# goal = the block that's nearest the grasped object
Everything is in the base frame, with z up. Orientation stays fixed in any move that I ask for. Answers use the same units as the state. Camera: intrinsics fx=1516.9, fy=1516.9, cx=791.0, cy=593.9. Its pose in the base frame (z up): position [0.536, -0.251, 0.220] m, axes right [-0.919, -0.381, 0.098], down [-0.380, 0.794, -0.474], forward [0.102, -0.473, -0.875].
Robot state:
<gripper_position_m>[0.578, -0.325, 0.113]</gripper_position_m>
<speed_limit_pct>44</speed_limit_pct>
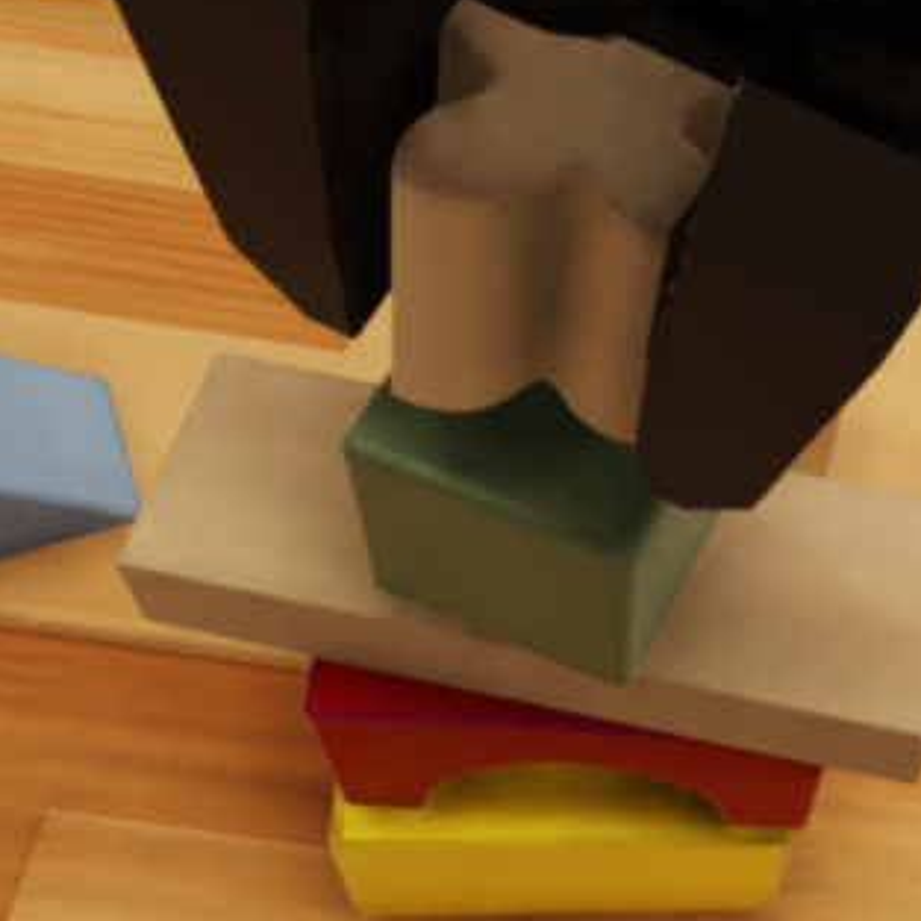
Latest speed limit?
44%
